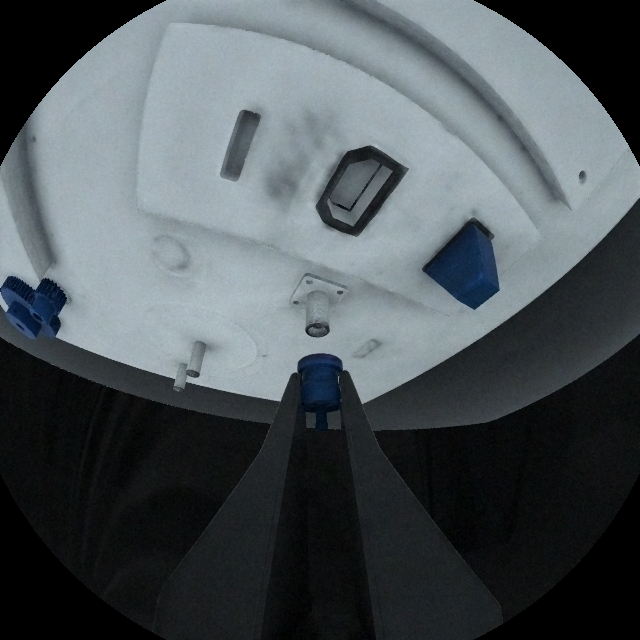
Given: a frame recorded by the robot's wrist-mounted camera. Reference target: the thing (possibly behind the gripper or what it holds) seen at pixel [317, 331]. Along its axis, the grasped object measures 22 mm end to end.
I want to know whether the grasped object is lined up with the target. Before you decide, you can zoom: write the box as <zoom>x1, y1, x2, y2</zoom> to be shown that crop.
<zoom>240, 260, 420, 440</zoom>
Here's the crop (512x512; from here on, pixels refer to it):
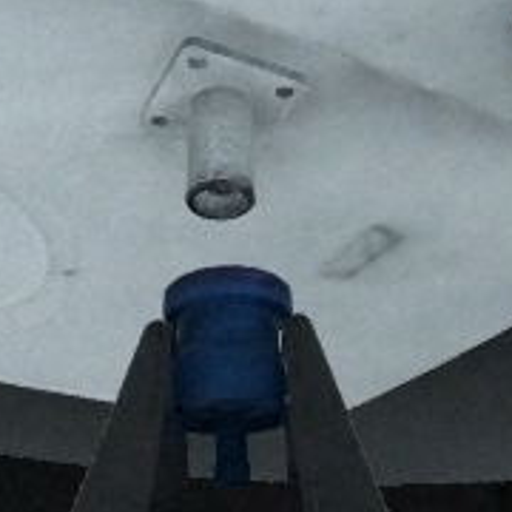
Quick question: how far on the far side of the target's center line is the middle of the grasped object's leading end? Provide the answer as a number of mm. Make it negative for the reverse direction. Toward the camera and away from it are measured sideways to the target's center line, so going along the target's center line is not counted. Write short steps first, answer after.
Leading end at [227, 293], target at [220, 203]
Gap along the axis ≈ 11.1 mm
Pushed straight on, it lands at [226, 210]
Its miss has a component of 7.6 px further from the camera
Scale that way ≈ 4.52 px/mm
Offset = 7.6 / 4.52 = 1.7 mm
Answer: +1.7
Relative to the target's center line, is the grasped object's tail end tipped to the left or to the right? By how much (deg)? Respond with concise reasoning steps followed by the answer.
Leading end at [227, 293]
20 mm back along its center line: [232, 467]
If it were straight, that would be at [228, 468]
The difference has a component of 3.7 px to the right
At about 9.89 px/mm, that's 3.7 / 9.89 = 0.4 mm
Its tail end leans asin(0.4 / 20) = 1° that way, so its leading end points to the left
Answer: 1° right
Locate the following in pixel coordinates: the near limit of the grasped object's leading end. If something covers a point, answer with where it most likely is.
[227, 263]
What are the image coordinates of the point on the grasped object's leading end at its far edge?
[227, 319]
